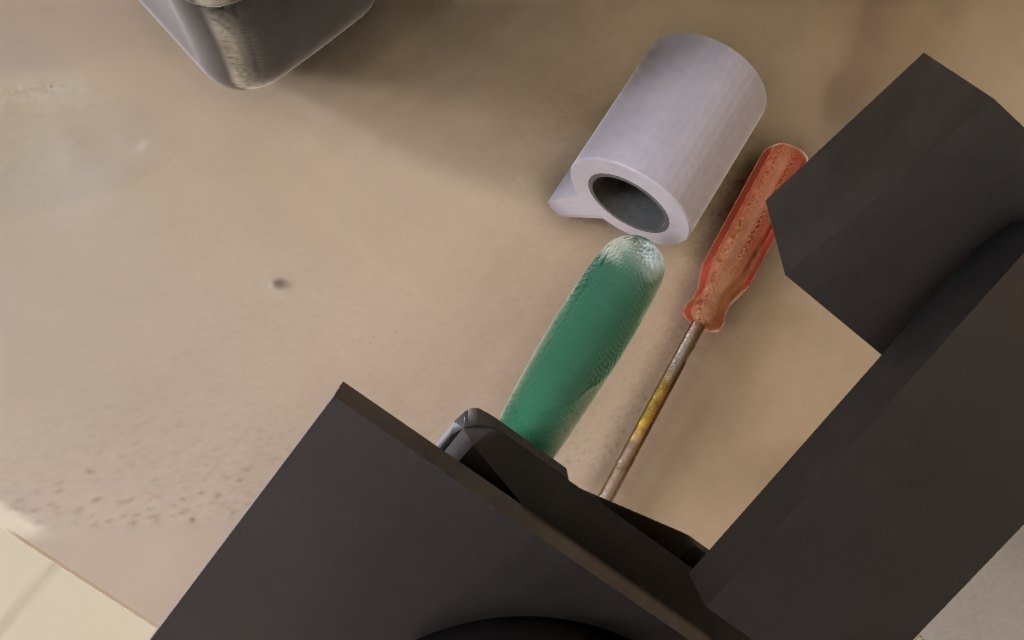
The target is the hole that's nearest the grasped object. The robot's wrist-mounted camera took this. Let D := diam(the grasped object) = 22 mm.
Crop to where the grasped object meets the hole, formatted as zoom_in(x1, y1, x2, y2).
zoom_in(460, 130, 820, 490)
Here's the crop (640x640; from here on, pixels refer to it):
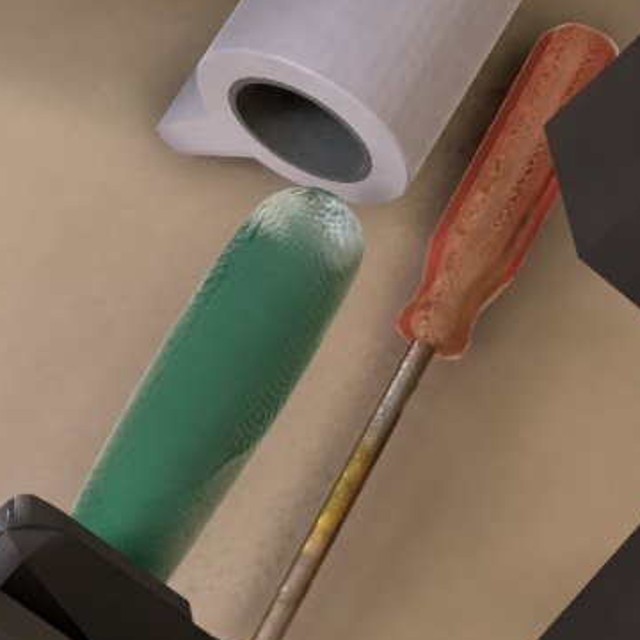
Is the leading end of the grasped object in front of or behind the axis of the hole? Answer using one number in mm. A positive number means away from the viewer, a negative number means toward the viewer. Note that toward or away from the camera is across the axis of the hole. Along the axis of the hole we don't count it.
+0.1
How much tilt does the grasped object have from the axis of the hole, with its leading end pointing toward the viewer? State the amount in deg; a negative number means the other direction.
-6
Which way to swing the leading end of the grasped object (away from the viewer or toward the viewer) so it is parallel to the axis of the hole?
toward
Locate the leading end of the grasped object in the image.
(331, 201)
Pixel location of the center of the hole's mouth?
(298, 131)
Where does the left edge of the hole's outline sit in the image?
(235, 93)
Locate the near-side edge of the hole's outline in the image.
(314, 102)
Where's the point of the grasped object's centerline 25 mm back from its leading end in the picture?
(258, 319)
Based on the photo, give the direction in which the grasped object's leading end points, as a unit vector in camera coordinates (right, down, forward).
[0.53, -0.80, 0.30]
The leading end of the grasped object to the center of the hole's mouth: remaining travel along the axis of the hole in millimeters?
7.7 mm
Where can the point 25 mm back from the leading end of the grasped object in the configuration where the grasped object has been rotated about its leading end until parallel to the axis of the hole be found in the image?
(255, 323)
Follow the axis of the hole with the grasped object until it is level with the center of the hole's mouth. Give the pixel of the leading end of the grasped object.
(353, 165)
